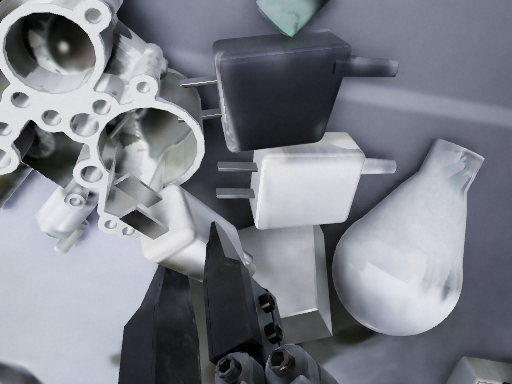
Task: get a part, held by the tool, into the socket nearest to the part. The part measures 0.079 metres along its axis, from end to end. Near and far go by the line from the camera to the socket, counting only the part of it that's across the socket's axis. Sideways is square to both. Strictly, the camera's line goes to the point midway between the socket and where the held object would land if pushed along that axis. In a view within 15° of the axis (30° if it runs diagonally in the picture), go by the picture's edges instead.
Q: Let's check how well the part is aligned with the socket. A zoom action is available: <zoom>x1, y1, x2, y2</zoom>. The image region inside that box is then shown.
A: <zoom>200, 190, 300, 290</zoom>
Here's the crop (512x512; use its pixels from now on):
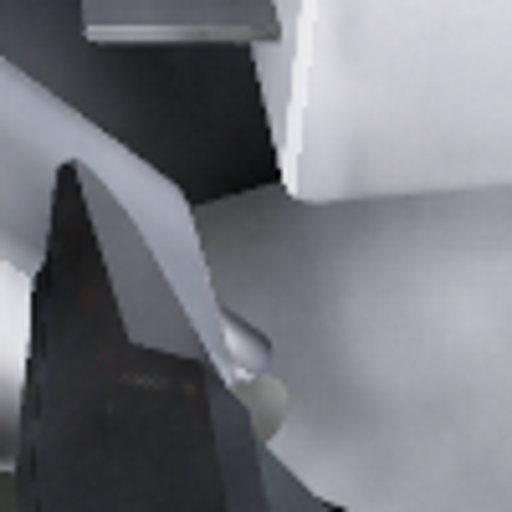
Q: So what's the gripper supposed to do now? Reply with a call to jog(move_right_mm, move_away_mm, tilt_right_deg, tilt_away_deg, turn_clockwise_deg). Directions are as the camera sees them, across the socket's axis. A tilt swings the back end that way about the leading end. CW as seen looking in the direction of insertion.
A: jog(-4.1, -2.7, 13, 21, 0)
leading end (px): [250, 357]
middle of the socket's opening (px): [231, 419]
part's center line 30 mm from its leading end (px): [70, 237]
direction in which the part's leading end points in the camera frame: [0.43, 0.42, 0.80]
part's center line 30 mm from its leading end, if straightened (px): [91, 100]
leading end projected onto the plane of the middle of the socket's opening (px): [262, 375]
